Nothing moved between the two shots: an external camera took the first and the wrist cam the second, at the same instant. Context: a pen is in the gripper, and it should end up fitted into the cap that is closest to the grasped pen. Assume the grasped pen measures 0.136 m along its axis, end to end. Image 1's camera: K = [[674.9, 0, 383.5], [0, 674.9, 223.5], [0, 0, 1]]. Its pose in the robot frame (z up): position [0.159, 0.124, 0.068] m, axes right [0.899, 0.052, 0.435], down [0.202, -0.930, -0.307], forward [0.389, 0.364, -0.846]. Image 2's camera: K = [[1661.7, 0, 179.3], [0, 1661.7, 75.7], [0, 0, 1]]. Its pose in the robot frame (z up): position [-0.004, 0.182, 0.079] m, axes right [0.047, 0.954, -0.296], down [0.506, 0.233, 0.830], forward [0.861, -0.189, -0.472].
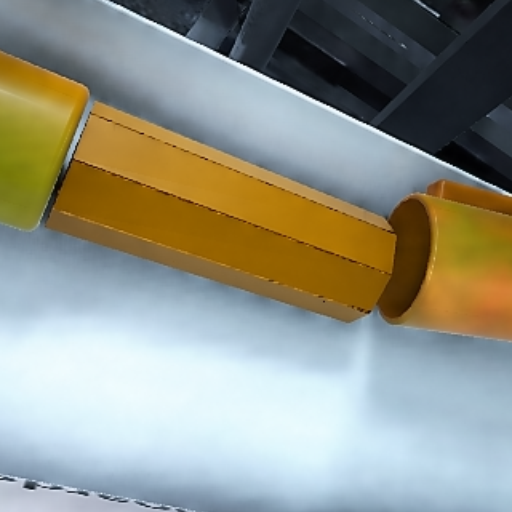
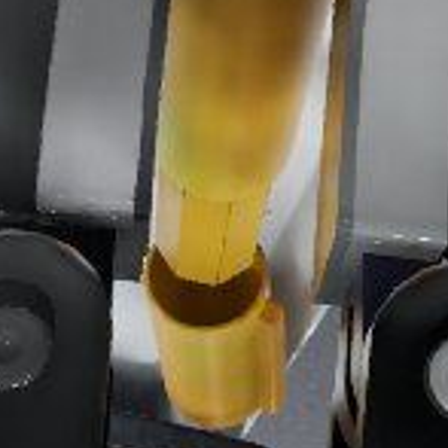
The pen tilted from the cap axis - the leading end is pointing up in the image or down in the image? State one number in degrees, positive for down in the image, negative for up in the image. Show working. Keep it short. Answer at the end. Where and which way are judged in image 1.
Leading end at (366, 269)
30 mm back along its center line: (124, 182)
If it were straight, that would be at (111, 220)
The difference has a component of 39.5 px up in the image
At about 9.42 px/mm, that's 39.5 / 9.42 = 4.2 mm
Its back end leans asin(4.2 / 30) = 8° that way, so its leading end points down in the image
So: 8

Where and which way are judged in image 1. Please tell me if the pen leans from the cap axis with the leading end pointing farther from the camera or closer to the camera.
farther

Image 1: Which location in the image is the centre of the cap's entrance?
(400, 258)

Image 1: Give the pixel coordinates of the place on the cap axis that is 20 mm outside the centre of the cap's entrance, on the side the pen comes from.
(238, 224)

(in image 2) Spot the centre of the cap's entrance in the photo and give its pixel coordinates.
(205, 273)

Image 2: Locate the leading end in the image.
(207, 234)

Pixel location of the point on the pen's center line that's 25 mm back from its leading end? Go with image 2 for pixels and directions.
(217, 168)

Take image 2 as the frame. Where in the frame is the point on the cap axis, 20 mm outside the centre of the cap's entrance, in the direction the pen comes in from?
(200, 204)

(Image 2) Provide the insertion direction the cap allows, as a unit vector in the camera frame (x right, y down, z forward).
[0.05, 0.51, 0.86]

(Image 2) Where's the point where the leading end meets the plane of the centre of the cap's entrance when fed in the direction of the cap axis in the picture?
(208, 243)

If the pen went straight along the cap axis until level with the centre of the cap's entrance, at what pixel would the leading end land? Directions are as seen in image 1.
(385, 273)

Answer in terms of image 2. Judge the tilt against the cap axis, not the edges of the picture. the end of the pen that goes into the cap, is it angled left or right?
left
